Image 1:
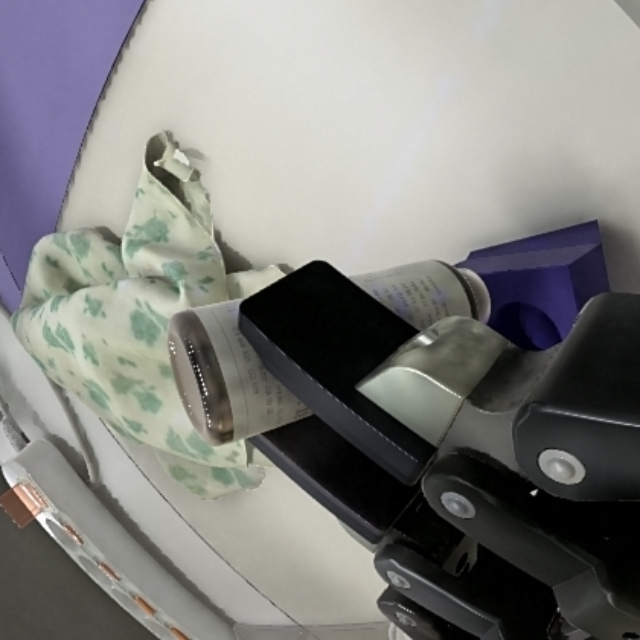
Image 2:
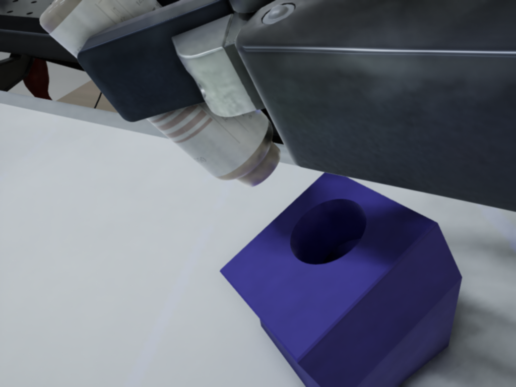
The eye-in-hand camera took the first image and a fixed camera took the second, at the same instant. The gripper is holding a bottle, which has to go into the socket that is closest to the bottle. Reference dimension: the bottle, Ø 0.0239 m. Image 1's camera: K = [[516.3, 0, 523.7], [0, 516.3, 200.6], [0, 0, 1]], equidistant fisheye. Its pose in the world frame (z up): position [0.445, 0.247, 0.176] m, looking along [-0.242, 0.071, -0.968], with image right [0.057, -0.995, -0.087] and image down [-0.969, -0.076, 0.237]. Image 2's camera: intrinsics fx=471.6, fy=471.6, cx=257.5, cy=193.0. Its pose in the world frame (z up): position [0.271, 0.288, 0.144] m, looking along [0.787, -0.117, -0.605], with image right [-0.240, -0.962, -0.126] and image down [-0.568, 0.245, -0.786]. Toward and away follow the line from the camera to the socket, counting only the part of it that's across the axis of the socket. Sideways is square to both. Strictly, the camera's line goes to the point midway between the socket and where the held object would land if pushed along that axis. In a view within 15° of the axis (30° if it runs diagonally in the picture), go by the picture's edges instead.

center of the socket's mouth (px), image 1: (523, 342)
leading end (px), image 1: (465, 299)
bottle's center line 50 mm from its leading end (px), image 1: (283, 355)
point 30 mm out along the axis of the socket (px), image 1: (465, 388)
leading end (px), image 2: (260, 166)
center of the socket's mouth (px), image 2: (326, 230)
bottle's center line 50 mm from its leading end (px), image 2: (135, 47)
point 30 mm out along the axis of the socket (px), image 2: (279, 160)
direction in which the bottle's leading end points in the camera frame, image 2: [0.64, 0.58, 0.51]
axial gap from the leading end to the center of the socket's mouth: 0.0201 m
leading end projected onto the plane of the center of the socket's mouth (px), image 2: (290, 208)
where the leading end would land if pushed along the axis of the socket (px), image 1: (505, 278)
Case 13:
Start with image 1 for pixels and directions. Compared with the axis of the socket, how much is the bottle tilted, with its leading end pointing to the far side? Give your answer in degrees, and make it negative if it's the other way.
-6
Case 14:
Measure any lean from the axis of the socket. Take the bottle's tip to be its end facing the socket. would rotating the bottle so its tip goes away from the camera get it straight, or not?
yes
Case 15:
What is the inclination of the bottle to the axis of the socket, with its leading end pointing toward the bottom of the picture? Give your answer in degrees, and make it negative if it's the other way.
8
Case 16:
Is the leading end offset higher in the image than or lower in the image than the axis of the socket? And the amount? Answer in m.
higher, 0.0179 m
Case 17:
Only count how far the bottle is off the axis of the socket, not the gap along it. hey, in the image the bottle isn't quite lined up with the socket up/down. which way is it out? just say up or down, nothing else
up
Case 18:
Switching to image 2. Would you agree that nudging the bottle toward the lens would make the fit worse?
No
